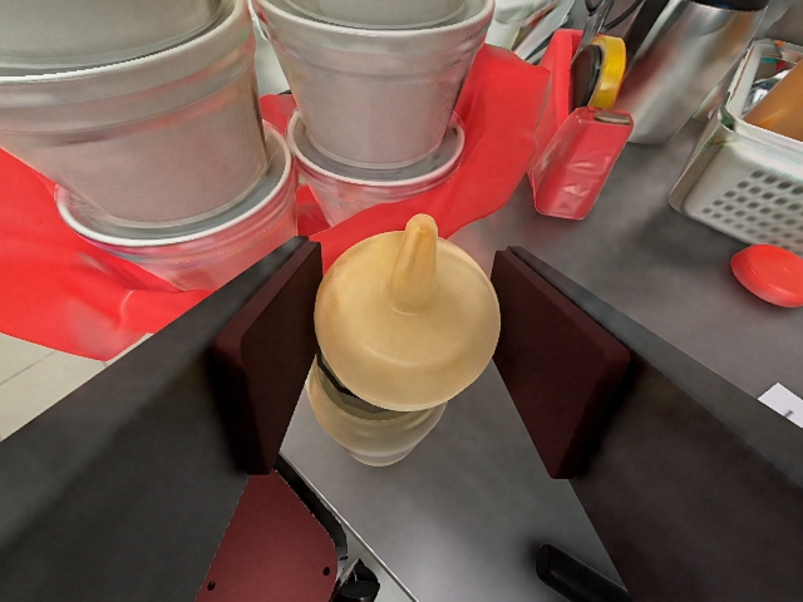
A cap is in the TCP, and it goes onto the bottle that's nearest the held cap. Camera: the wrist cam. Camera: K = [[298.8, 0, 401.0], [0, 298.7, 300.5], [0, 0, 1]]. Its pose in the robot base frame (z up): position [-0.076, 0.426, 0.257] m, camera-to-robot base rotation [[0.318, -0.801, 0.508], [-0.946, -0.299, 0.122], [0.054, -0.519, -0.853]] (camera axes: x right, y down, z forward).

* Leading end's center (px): (405, 326)
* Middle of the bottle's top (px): (379, 337)
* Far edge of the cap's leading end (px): (407, 259)
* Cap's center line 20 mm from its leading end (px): (411, 291)
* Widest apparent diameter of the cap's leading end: 162 px
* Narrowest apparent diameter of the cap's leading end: 151 px
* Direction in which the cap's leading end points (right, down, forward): [-0.05, 0.43, 0.90]
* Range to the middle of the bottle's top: 8.6 cm
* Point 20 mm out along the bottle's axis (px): (379, 300)
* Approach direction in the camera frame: [-0.05, 0.52, 0.85]
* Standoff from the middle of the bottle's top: 7.5 mm
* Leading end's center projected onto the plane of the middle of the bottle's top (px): (403, 338)
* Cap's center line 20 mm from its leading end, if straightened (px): (411, 283)
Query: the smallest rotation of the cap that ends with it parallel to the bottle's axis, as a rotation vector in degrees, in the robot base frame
[-2, 5, 0]
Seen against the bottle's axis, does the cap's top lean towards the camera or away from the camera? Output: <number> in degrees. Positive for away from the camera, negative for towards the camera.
-5.6
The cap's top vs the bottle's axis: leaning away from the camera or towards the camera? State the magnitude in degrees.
5.6° towards
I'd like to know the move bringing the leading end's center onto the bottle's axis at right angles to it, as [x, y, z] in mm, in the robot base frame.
[-1.9, 6.5, 0.0]
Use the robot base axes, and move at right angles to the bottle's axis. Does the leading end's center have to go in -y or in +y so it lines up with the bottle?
+y
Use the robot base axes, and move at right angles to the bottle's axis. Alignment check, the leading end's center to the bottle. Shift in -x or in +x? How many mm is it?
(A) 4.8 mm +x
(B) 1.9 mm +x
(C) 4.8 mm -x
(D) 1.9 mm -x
D
